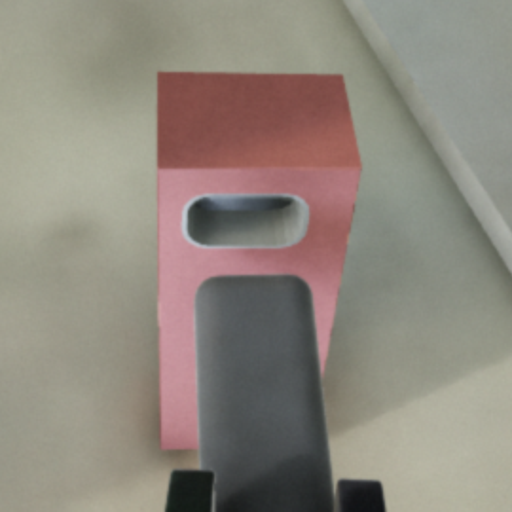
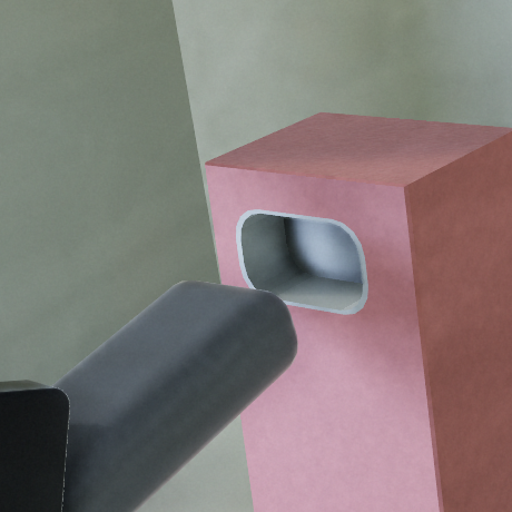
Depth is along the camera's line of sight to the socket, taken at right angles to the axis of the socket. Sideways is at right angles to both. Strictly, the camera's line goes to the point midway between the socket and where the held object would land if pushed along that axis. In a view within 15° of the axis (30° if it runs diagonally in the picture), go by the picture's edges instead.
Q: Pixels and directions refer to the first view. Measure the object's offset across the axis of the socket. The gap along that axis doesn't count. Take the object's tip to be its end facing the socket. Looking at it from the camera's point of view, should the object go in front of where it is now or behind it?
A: front
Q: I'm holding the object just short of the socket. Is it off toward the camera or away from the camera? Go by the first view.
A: It's off away from the camera.
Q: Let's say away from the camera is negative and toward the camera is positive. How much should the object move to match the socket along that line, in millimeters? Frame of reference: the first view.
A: +3.1 mm
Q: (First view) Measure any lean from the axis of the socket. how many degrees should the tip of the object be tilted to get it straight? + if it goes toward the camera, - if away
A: -11.1°
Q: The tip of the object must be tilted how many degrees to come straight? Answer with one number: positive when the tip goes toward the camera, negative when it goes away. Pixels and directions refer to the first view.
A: -11.1°
